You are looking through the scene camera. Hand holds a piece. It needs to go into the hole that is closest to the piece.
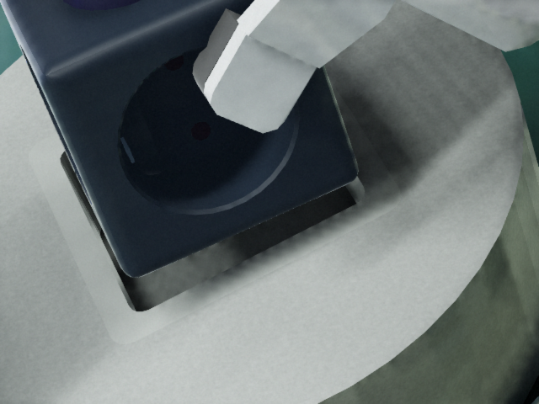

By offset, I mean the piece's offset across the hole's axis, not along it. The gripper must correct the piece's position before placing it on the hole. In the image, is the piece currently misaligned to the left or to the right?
To the right
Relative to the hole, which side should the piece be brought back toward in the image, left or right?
Left
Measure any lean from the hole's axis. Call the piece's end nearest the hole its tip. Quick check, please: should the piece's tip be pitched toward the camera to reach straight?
No
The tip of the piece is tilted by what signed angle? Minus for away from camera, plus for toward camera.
+12.7°
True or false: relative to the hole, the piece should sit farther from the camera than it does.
True
